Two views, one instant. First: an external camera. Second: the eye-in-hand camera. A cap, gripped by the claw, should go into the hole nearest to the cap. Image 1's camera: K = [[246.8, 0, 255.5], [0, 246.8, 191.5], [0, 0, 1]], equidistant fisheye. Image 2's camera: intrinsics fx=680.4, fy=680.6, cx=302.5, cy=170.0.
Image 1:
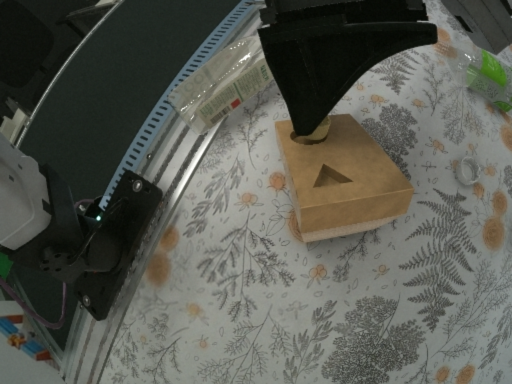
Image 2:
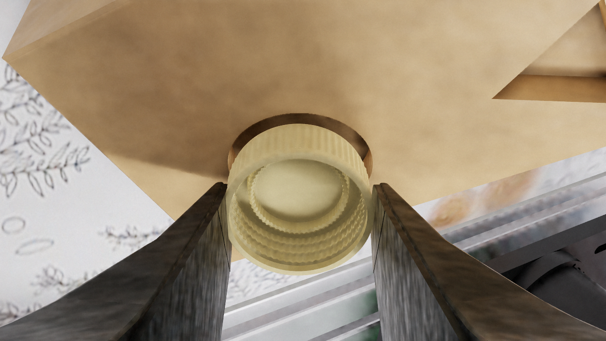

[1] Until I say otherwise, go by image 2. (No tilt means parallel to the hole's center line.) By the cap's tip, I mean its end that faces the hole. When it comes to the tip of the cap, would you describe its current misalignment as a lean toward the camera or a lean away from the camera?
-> Away
